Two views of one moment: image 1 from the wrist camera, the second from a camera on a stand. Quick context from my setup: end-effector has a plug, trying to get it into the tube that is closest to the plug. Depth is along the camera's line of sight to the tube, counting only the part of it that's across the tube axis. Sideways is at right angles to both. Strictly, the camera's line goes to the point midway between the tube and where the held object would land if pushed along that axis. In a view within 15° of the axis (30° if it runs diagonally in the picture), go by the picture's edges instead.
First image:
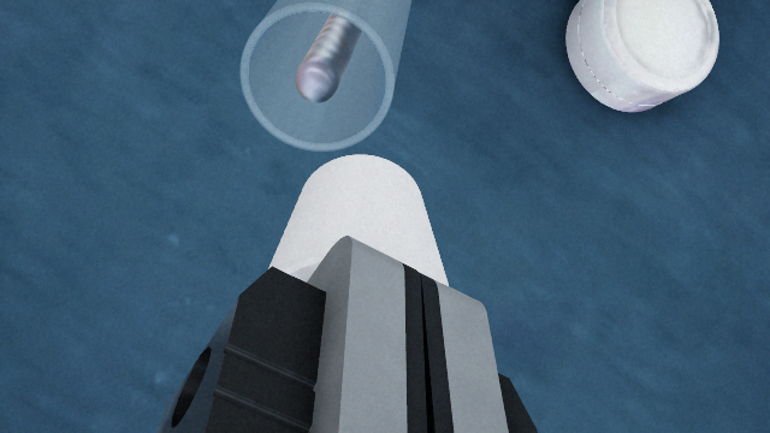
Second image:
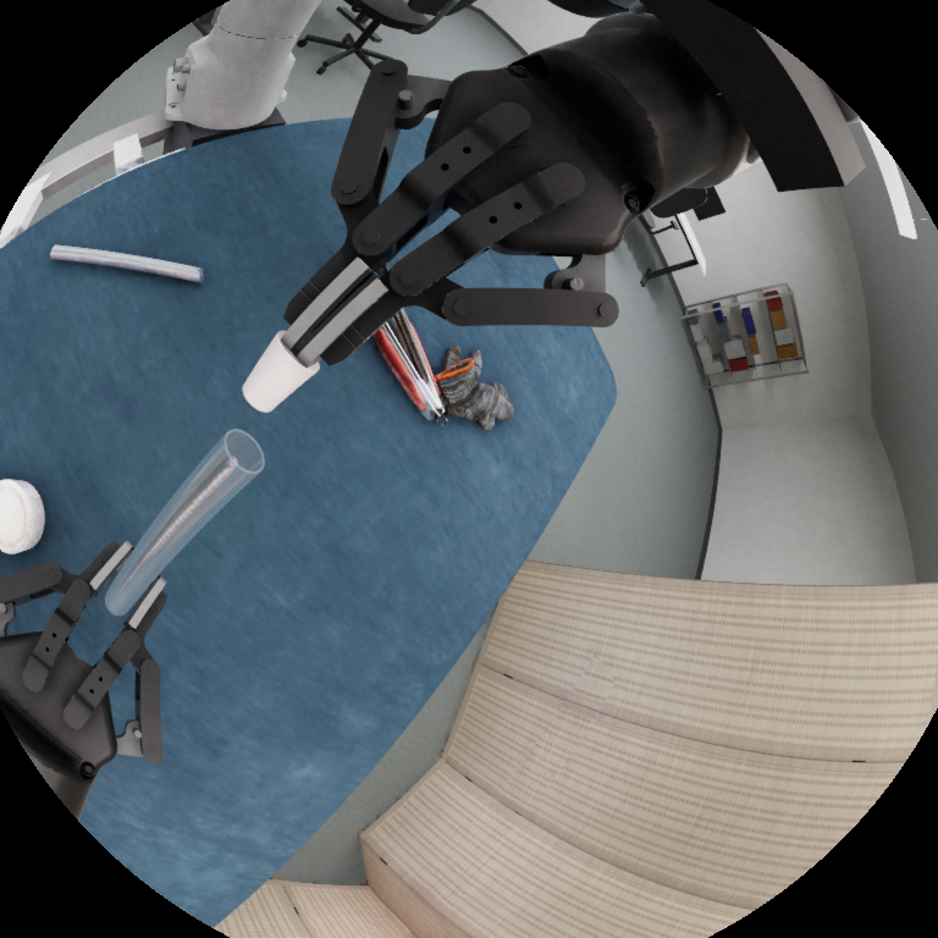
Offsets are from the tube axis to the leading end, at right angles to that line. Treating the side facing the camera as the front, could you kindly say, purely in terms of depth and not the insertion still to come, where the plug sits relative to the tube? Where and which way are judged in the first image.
Behind it
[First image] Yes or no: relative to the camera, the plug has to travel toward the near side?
Yes
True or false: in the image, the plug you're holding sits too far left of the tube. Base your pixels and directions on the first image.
False
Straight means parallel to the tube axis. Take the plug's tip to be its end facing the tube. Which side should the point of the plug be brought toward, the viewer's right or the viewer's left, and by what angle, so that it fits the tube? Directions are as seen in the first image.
The viewer's right, 5°
